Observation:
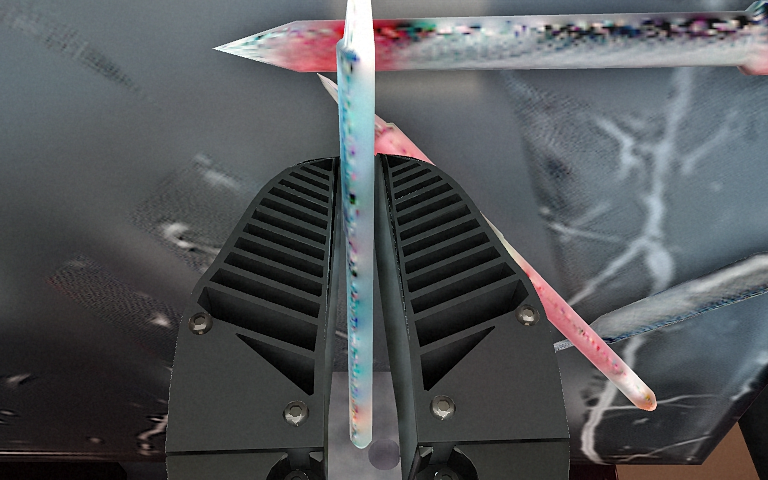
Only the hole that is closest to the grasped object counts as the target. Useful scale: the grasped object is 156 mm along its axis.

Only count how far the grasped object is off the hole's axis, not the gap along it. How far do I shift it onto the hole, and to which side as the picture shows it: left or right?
7.1 mm to the right
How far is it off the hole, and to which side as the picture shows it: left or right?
7.1 mm to the left
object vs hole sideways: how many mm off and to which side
7.1 mm, left
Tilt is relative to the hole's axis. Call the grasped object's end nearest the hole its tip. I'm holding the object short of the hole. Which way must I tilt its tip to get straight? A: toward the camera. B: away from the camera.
B
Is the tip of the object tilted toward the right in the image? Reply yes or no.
no
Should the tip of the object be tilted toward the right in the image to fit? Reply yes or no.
yes
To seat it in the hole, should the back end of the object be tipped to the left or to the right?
left
